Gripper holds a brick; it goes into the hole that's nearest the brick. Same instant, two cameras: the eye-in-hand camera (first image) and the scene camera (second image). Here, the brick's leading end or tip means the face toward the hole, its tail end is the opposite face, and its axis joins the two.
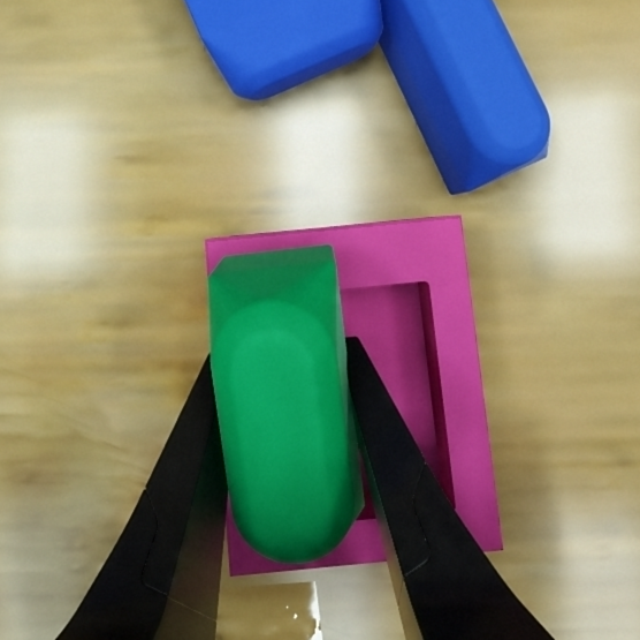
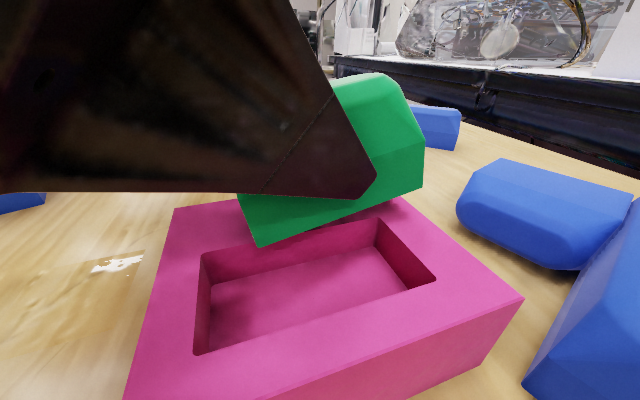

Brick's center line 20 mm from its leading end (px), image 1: (286, 396)
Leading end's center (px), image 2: (330, 195)
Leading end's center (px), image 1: (290, 359)
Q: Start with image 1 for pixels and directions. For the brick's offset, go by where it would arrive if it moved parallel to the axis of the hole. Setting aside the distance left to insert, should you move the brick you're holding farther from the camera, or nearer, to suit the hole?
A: Farther
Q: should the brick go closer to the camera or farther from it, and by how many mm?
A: farther from the camera, 20 mm
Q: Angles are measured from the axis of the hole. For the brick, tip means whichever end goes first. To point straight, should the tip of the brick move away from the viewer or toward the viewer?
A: away
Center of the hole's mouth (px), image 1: (385, 398)
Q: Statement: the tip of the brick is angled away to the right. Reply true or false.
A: true
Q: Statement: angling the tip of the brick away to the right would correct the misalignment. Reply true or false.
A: false
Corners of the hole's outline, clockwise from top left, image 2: (200, 253), (378, 216), (438, 280), (191, 358)
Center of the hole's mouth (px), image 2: (313, 266)
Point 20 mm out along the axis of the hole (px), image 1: (399, 426)
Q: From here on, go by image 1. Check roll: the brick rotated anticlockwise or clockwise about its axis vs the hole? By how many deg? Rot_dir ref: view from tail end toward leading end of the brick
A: Anticlockwise, 1°
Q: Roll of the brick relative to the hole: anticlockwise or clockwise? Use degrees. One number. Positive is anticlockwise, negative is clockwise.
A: 1
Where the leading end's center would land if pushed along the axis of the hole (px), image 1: (291, 353)
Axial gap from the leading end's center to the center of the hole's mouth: 7 mm
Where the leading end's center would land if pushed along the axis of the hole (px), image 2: (329, 211)
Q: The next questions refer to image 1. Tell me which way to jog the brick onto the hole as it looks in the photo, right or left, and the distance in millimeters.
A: Right, 24 millimeters
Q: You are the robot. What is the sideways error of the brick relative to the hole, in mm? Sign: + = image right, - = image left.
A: -24 mm
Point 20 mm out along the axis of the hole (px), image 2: (313, 212)
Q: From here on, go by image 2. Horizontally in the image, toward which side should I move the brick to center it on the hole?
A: The left.
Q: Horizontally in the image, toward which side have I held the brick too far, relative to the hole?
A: The right.
